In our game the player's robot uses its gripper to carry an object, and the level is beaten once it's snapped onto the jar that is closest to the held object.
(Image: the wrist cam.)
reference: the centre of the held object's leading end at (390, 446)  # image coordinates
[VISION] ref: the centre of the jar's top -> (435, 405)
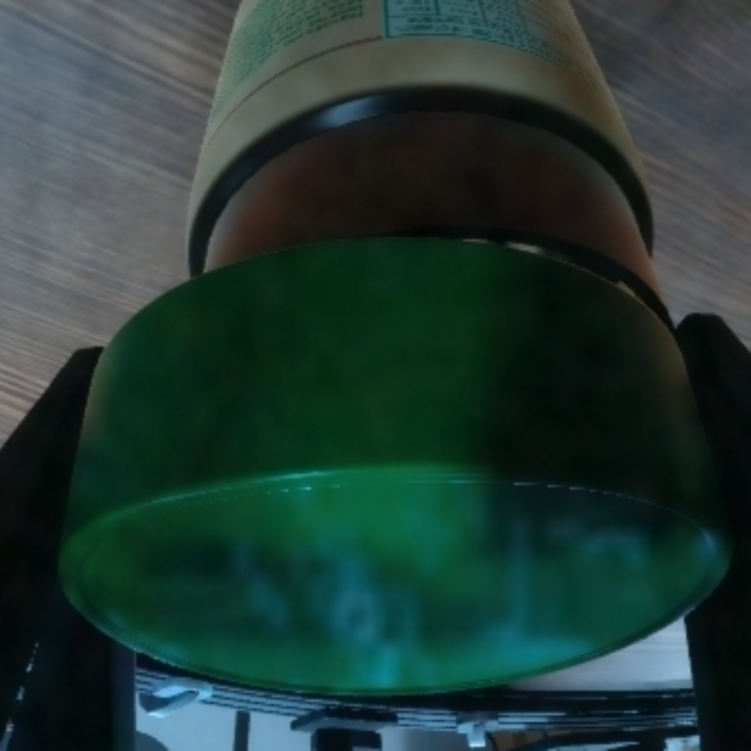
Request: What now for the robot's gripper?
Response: Move the object 0.5 cm to the right and 0.3 cm further from the camera. Then slide it straight on.

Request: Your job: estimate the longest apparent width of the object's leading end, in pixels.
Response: 594 px

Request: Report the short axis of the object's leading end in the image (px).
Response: 321 px

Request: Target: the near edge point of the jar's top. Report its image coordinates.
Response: (428, 225)

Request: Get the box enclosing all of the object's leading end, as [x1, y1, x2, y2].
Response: [91, 235, 684, 559]

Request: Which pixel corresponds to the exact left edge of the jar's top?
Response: (190, 416)

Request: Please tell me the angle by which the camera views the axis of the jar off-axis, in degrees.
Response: 56 degrees

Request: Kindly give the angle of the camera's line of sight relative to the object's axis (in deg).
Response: 59 degrees

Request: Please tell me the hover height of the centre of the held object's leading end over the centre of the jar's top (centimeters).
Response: 0.7 cm

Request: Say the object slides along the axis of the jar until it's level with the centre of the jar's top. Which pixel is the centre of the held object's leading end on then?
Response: (387, 392)

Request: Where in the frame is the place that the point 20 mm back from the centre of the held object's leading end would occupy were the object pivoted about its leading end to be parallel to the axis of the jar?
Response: (400, 615)

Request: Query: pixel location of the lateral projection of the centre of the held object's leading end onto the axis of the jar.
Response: (440, 458)
